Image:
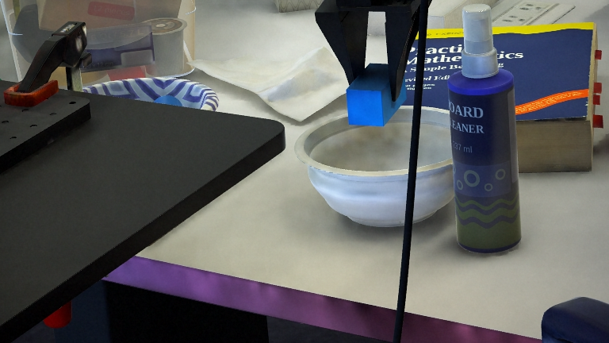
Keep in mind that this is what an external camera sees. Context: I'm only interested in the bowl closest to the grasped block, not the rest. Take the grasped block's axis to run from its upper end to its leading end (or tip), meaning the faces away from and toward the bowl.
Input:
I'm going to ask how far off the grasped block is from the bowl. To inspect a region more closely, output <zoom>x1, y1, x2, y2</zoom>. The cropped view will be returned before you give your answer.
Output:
<zoom>230, 0, 570, 340</zoom>
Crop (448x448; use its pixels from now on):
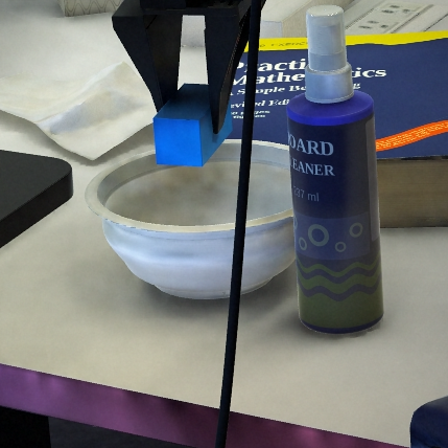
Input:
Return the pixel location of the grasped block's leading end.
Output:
[194, 147]
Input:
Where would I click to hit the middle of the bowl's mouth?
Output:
[209, 184]
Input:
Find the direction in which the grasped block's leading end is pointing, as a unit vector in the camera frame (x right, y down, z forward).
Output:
[0.08, 0.92, 0.38]
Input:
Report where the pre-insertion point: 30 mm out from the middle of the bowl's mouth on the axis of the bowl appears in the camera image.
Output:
[206, 138]
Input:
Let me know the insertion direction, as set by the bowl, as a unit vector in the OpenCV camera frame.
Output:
[0.08, 0.93, 0.37]
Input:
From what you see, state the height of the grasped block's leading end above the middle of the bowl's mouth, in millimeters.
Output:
31
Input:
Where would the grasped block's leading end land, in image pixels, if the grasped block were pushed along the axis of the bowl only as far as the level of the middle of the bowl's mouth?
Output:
[198, 195]
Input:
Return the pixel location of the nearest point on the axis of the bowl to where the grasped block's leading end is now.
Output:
[206, 136]
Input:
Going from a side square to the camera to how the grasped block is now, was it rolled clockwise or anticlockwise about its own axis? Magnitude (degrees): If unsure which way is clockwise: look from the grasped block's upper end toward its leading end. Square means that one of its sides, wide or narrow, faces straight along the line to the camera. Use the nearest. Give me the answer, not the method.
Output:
20° clockwise
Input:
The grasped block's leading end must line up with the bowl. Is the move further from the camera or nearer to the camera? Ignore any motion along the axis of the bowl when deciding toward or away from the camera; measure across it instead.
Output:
further
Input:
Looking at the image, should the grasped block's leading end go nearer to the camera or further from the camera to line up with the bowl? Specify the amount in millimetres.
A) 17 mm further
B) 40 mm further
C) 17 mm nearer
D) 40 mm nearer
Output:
A
